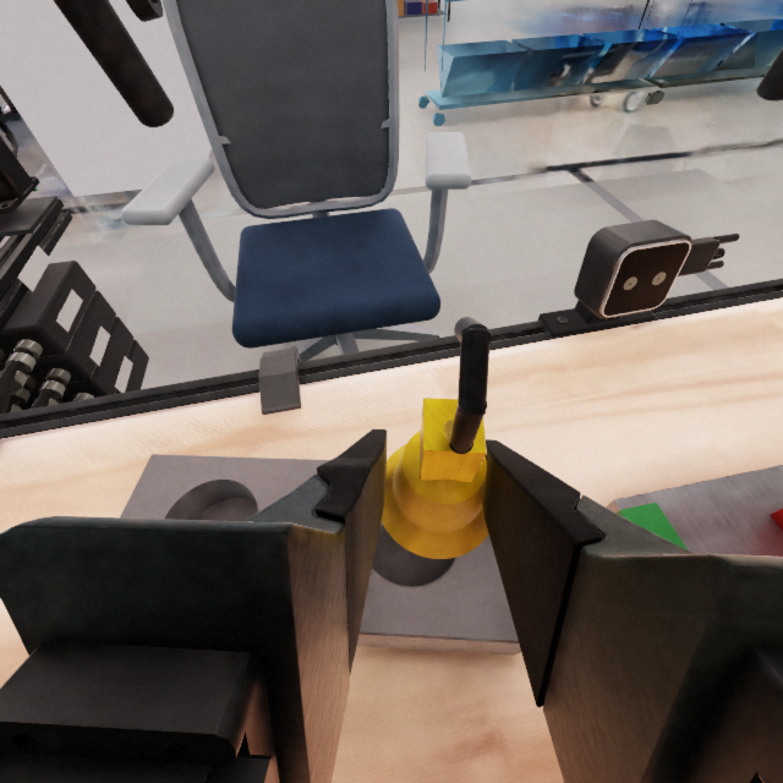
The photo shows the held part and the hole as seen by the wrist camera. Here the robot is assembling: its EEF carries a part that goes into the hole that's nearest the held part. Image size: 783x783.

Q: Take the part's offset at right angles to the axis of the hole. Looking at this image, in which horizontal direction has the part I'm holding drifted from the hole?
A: To the right.

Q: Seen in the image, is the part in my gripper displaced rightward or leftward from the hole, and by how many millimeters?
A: Rightward, 7.3 mm

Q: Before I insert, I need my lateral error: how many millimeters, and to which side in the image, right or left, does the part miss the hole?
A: 7.3 mm, right

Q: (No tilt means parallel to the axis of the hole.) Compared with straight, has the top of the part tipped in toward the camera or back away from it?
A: It has tipped 6 degrees in toward the camera.

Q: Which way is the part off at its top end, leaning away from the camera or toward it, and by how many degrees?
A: Toward the camera, 6°
